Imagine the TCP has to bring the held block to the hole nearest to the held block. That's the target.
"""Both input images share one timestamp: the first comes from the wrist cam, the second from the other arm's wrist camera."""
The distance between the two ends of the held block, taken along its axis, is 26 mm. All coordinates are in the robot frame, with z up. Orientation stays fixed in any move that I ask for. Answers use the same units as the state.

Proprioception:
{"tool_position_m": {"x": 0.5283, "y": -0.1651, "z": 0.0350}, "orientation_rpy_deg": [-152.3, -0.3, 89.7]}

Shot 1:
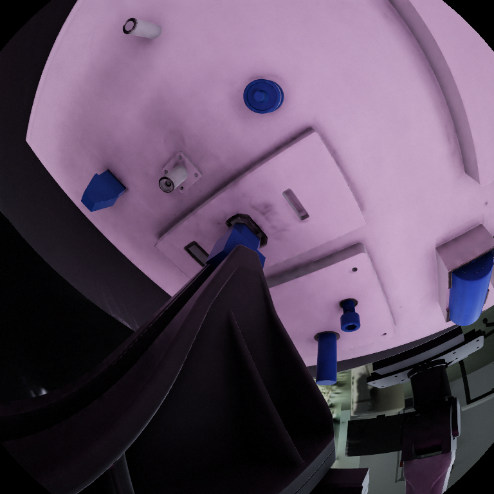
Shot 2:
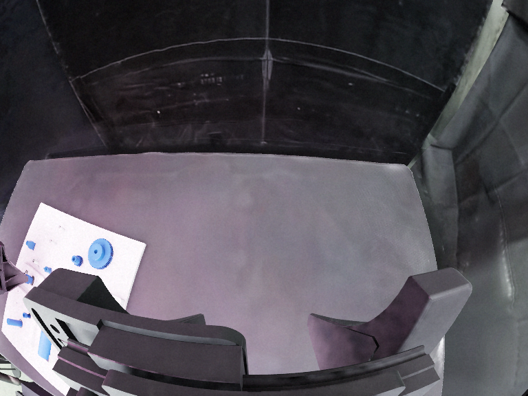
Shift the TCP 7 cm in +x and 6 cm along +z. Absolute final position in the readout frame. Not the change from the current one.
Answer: {"x": 0.5983, "y": -0.1651, "z": 0.0950}
